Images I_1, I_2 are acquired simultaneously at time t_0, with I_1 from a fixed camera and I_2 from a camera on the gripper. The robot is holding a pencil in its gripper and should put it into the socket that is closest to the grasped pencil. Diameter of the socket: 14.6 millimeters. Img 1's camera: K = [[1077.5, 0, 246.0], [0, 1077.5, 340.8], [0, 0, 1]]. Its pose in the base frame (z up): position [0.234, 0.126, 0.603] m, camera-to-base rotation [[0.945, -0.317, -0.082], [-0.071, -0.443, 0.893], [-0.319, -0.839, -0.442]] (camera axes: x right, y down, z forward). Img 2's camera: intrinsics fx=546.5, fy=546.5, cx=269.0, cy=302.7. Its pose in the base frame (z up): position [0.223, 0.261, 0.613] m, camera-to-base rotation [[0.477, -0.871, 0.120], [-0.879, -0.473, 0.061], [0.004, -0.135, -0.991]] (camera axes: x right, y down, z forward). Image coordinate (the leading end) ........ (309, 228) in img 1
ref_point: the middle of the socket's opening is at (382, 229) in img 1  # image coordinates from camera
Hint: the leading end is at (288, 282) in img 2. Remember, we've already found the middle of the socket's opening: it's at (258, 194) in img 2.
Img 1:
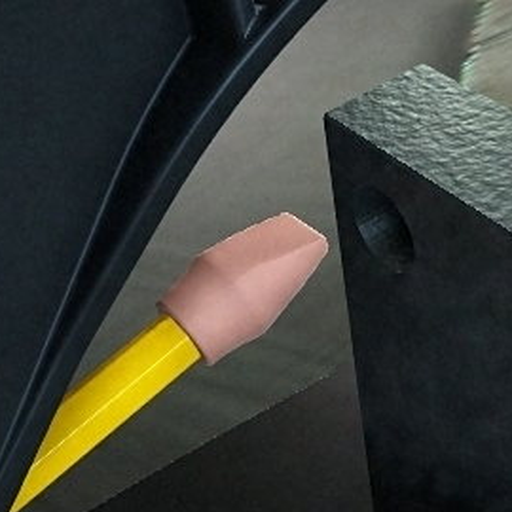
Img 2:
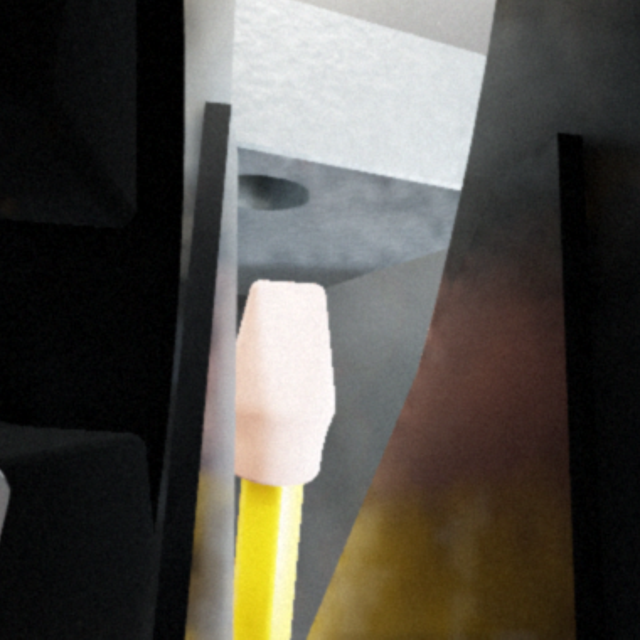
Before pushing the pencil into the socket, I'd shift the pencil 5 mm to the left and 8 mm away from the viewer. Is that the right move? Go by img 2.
Not yet. Tilt the pencil's back end 12.2° toward the viewer, pivoting on its leading end. Then make that move, and push it straight in.
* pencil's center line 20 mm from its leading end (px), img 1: (199, 320)
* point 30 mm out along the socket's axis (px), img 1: (214, 324)
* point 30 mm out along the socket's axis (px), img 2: (243, 414)
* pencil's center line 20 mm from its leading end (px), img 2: (275, 443)
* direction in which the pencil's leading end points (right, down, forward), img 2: [0.08, -0.99, -0.08]
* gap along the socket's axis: 14 mm
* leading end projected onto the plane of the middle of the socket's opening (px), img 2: (294, 175)
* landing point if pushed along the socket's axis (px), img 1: (387, 186)
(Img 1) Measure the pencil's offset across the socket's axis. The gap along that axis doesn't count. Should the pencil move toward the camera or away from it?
away
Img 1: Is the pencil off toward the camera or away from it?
toward
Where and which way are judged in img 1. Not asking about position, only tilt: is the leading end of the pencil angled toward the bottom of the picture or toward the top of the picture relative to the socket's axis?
up
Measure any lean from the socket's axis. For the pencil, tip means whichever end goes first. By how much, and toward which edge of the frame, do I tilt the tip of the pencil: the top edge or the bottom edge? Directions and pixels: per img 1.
10.6° toward the bottom edge
